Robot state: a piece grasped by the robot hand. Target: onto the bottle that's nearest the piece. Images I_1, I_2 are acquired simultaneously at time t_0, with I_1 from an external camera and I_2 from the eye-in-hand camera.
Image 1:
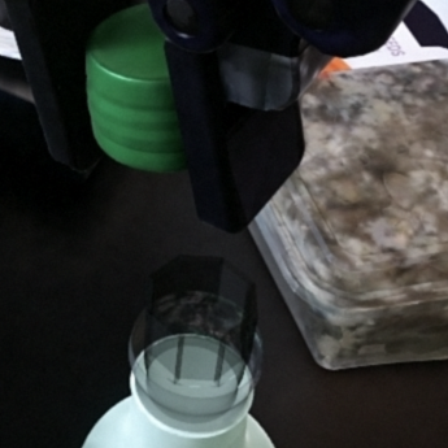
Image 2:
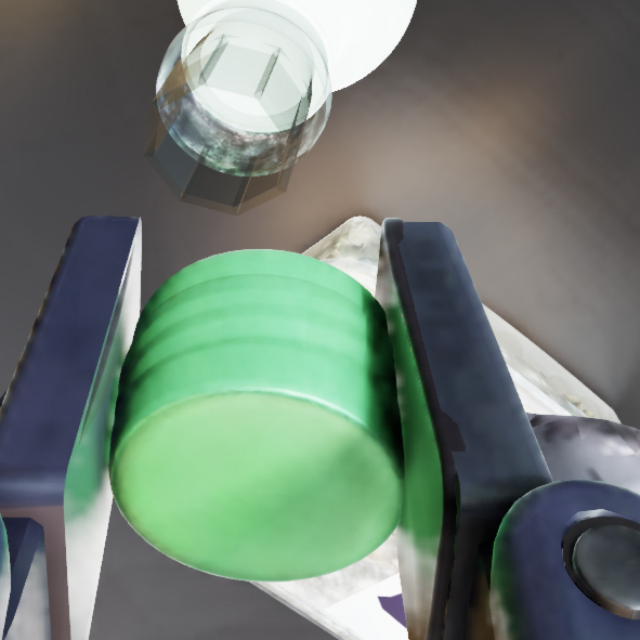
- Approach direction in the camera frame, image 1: [0.00, 0.74, 0.67]
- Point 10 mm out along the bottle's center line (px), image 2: (201, 189)
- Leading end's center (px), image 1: (168, 127)
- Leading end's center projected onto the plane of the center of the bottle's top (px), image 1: (159, 254)
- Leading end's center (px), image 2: (265, 346)
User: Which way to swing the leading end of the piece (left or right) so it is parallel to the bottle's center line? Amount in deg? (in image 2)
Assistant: Right, 7°
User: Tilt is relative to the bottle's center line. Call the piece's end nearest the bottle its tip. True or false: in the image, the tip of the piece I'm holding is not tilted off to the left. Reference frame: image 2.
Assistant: False
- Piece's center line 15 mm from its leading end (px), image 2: (257, 470)
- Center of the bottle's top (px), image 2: (219, 148)
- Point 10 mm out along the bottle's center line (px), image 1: (206, 259)
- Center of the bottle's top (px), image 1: (201, 296)
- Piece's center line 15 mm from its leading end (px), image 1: (163, 51)
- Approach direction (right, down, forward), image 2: [0.19, -0.49, 0.85]
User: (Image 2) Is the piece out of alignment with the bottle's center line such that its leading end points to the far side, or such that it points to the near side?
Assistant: Far side
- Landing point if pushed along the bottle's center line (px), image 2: (308, 179)
